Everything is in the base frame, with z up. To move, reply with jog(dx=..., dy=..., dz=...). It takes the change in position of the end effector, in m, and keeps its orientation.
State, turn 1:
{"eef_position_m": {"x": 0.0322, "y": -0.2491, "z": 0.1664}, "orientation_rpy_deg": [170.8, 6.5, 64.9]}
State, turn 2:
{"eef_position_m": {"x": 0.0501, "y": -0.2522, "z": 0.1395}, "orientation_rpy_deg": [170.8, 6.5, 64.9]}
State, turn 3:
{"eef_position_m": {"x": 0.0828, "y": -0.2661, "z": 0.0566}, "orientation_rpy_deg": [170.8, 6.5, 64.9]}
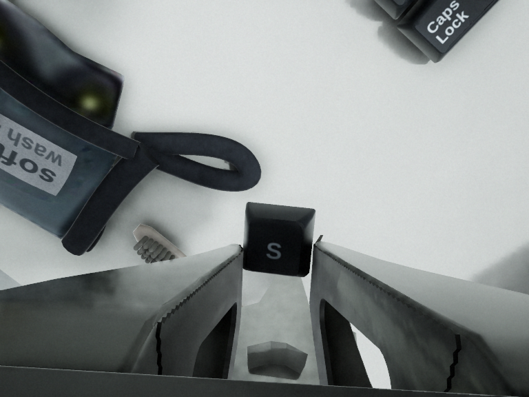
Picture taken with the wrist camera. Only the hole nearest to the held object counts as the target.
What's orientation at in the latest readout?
[170.8, 6.5, 64.9]

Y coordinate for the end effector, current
-0.2661

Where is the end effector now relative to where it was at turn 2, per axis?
{"x": 0.0327, "y": -0.0139, "z": -0.0829}

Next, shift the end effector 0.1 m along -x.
jog(dx=-0.1000, dy=0.0000, dz=0.0000)
